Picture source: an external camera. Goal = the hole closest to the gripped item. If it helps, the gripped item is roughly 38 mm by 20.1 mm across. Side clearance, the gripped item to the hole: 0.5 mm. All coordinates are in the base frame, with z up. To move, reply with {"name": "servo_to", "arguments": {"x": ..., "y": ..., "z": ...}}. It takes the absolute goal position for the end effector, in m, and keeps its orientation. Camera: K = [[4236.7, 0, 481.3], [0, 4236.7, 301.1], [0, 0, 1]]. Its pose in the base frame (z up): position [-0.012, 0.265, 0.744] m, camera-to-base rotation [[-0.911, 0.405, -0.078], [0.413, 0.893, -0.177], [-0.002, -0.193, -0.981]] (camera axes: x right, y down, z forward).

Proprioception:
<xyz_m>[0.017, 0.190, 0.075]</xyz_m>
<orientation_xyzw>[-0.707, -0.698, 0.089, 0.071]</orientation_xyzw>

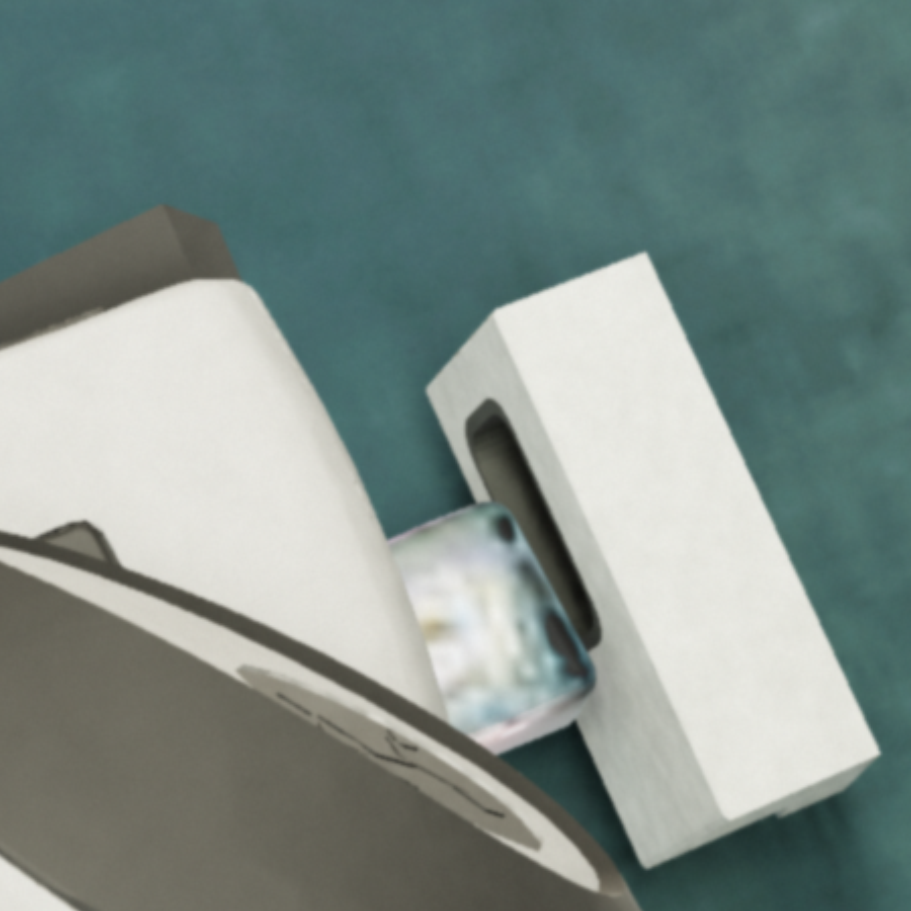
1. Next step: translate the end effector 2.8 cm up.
{"name": "servo_to", "arguments": {"x": 0.017, "y": 0.190, "z": 0.103}}
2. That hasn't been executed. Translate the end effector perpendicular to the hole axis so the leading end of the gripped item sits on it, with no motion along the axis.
{"name": "servo_to", "arguments": {"x": 0.016, "y": 0.178, "z": 0.079}}
